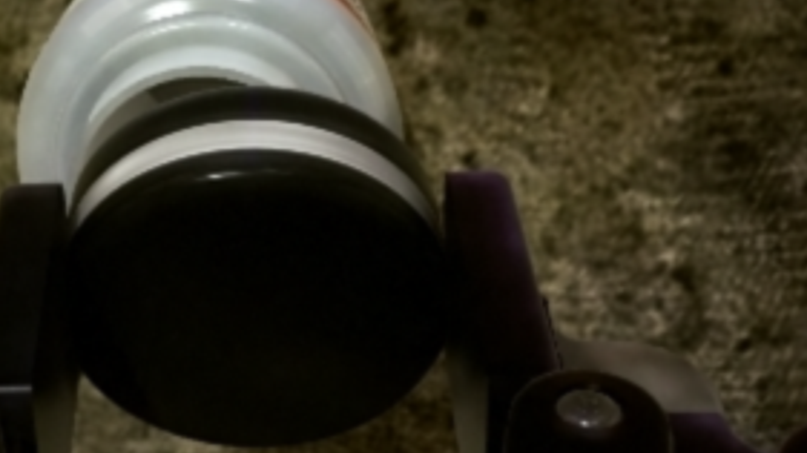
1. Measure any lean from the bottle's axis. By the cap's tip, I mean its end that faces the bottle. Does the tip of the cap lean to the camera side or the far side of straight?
It leans to the camera side, by 26.3°.
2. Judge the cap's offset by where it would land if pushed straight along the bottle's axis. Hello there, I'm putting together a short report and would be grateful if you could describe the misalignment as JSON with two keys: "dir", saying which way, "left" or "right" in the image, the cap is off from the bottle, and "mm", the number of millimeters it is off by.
{"dir": "right", "mm": 5.9}
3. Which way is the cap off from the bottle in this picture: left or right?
right
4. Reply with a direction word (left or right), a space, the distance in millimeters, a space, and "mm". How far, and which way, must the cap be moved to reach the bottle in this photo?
left 5.9 mm
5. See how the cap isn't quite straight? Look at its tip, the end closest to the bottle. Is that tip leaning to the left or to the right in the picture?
Left
